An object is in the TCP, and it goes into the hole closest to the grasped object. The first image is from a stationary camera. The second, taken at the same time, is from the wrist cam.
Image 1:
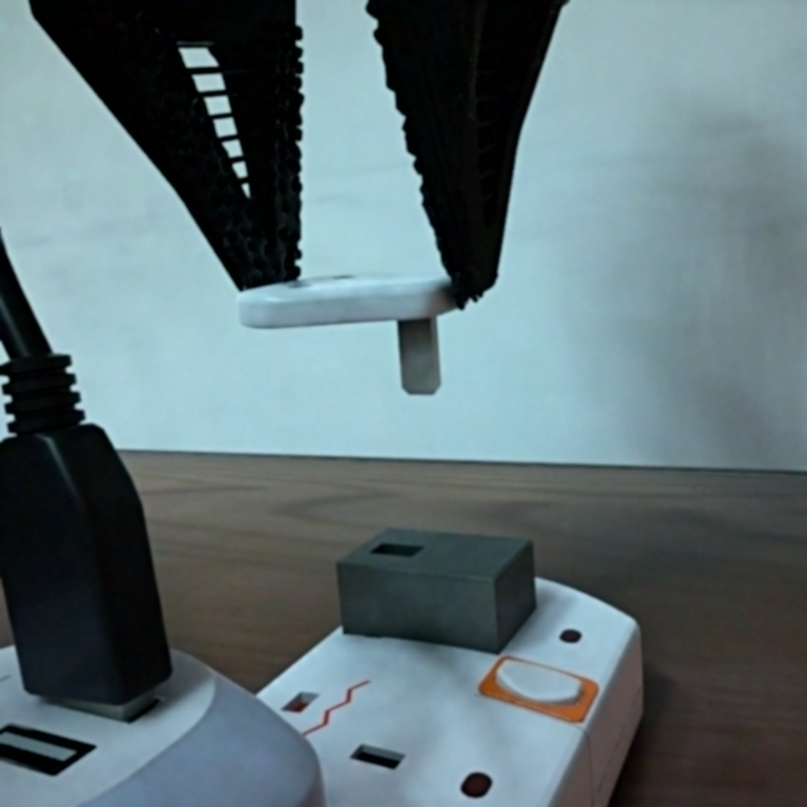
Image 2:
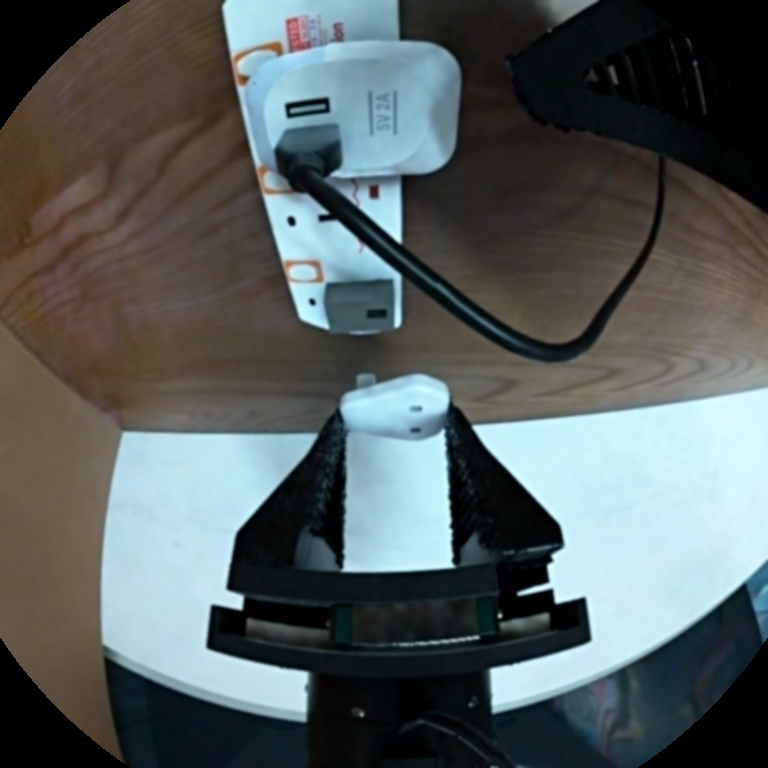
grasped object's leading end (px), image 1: (422, 394)
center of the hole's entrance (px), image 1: (396, 549)
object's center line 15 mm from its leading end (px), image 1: (417, 326)
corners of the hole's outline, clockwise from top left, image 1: (367, 553), (382, 542), (425, 546), (411, 557)
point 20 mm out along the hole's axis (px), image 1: (389, 462)
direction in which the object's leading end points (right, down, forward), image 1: [0.07, 0.97, 0.22]
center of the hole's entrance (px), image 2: (376, 313)
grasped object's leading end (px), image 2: (366, 375)
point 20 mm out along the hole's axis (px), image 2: (377, 343)
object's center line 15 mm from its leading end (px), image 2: (365, 401)
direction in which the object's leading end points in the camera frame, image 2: [0.00, -0.82, 0.58]
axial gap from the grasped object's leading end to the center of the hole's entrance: 33.8 mm
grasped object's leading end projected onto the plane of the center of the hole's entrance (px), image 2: (366, 323)
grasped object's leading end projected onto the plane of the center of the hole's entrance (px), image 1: (433, 541)
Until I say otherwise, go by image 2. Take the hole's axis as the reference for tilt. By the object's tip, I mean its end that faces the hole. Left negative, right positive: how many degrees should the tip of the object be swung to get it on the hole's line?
-2.1°
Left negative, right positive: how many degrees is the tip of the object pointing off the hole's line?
2.1°
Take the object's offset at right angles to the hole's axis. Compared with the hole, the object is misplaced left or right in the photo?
Left
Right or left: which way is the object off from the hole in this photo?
It's off to the left.
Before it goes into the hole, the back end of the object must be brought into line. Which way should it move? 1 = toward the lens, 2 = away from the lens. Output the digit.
2
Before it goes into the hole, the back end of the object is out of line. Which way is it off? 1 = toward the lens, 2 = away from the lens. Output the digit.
1
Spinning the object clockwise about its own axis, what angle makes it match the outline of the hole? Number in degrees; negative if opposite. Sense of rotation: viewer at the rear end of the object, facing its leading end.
2.8
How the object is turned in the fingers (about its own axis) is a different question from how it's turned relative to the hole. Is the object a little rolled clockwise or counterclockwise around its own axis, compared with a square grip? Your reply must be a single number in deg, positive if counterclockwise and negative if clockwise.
1.7
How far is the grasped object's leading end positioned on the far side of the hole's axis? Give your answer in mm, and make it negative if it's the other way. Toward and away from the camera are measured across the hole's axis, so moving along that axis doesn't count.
7.2
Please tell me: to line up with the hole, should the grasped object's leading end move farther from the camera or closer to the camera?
closer
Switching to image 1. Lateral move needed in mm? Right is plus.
-8.4 mm
